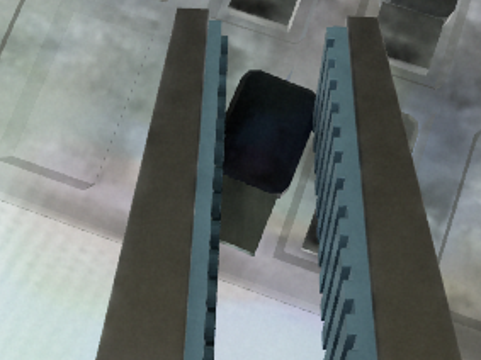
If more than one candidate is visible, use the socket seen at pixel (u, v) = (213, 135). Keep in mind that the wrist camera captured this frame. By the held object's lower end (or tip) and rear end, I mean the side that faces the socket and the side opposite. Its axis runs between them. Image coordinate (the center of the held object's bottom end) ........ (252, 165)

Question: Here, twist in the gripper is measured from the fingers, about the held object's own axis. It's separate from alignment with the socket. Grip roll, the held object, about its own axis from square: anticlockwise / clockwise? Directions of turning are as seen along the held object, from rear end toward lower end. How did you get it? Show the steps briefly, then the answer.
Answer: Across its lower end, its midline runs from (214, 149) to (291, 181)
Square in the fingers, that would run from (210, 163) to (294, 167)
So it's rolled about 20° clockwise
=> clockwise
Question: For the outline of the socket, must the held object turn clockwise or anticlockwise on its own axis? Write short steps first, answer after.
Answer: Across its lower end, its midline runs from (214, 149) to (291, 181)
Matched to the socket, that would run from (213, 151) to (292, 179)
So it's rolled about 2° clockwise
=> anticlockwise
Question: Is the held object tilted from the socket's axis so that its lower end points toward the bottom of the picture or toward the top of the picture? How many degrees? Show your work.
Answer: Lower end at (252, 165)
10 mm back along its center line: (254, 152)
If it were straight, that would be at (249, 154)
The difference has a component of 2.7 px toward the top of the picture
At about 6.14 px/mm, that's 2.7 / 6.14 = 0.4 mm
Its rear end leans asin(0.4 / 10) = 2° that way, so its lower end points toward the bottom of the picture
=> down, 2°
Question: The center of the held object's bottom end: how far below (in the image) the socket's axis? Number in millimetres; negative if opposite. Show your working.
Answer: Lower end at (252, 165), socket at (213, 135)
Gap along the axis ≈ 7.7 mm
Pushed straight in, it lands at (255, 172)
Its miss has a component of 38.0 px toward the bottom of the picture
Scale that way ≈ 5.41 px/mm
Offset = 38.0 / 5.41 = 7.0 mm
=> 7.0
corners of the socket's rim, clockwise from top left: (196, 34), (294, 66), (231, 242), (129, 206)
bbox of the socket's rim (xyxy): [129, 34, 294, 242]
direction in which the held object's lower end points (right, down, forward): [-0.03, 0.29, 0.96]
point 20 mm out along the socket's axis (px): (201, 109)
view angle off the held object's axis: 12°
